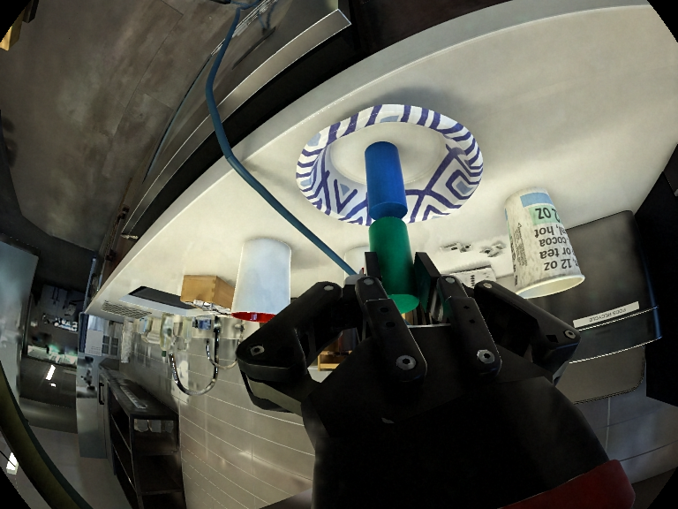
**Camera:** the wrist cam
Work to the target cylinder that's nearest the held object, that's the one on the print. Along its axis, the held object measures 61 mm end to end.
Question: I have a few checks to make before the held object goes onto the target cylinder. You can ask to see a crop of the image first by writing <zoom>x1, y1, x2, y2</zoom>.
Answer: <zoom>300, 200, 450, 350</zoom>
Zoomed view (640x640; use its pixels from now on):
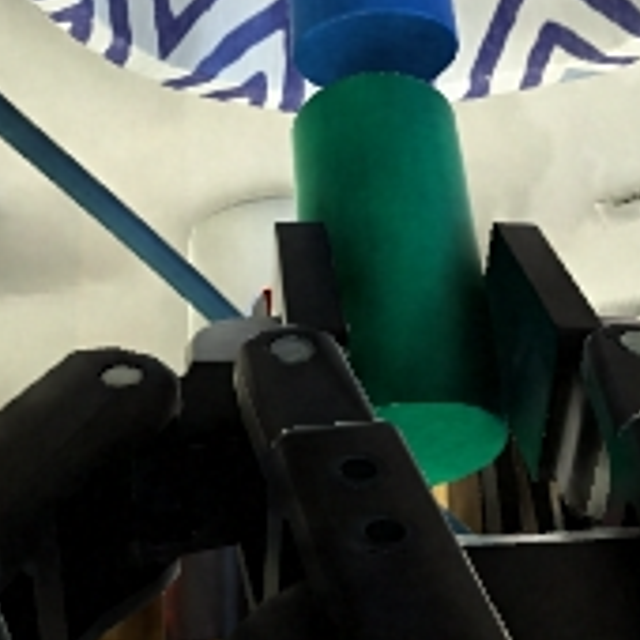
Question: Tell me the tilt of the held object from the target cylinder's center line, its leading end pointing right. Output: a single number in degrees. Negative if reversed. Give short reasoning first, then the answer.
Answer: Leading end at (373, 127)
50 mm back along its center line: (403, 384)
If it were straight, that would be at (393, 417)
The difference has a component of 11.8 px right
At about 6.63 px/mm, that's 11.8 / 6.63 = 1.8 mm
Its back end leans asin(1.8 / 50) = 2° that way, so its leading end points left
Final answer: -2
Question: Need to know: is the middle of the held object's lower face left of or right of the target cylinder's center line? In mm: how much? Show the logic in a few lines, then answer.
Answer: Leading end at (373, 127), target cylinder at (376, 58)
Gap along the axis ≈ 12.5 mm
Pushed straight on, it lands at (367, 64)
Its miss has a component of 9.0 px left
Scale that way ≈ 5.72 px/mm
Offset = 9.0 / 5.72 = 1.6 mm
Final answer: left, 1.6 mm
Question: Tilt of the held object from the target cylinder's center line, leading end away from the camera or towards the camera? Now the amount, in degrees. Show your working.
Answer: If it were straight, the held object would be seen about 64° from end-on
It's seen about 48° from end-on
Its back end leans 64 - 48 = 16° towards the camera, so its leading end points away from the camera
Final answer: away, 16 degrees
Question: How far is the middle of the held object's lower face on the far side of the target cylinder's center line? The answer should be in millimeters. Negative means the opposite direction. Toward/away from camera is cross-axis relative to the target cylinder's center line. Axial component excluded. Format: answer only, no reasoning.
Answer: 1.8
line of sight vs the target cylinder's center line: 60 degrees
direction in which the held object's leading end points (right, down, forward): [0.02, -0.80, 0.60]
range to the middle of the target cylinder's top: 20.5 cm
